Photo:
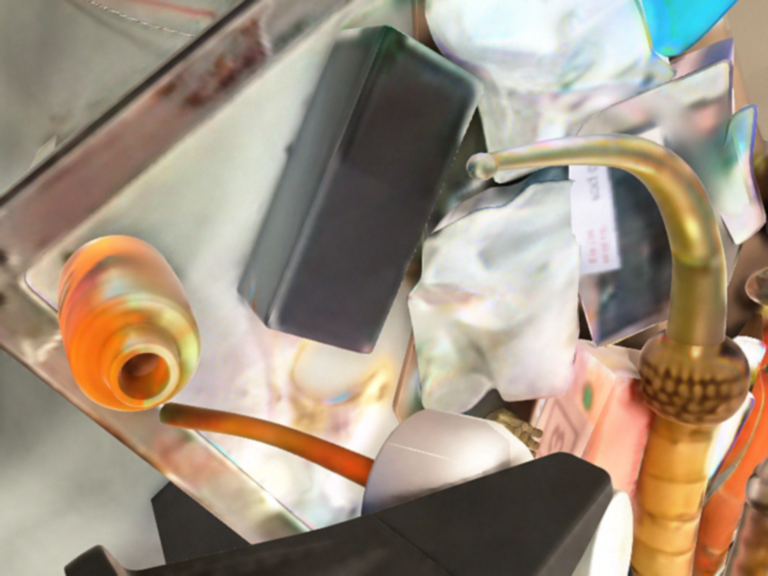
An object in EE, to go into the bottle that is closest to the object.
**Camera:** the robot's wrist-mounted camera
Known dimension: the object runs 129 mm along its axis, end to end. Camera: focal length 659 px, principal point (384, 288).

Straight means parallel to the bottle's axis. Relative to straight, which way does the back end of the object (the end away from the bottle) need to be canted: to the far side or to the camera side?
Far side
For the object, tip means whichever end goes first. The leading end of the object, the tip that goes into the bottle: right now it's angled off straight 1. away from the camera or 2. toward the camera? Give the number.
1
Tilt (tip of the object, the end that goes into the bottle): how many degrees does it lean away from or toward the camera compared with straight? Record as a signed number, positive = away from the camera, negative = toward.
3°
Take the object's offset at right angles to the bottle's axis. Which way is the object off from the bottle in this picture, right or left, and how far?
Right, 3 mm
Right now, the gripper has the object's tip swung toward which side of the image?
Left
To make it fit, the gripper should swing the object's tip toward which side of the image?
Right
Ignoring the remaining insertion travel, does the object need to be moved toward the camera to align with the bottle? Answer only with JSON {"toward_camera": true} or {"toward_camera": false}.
{"toward_camera": true}
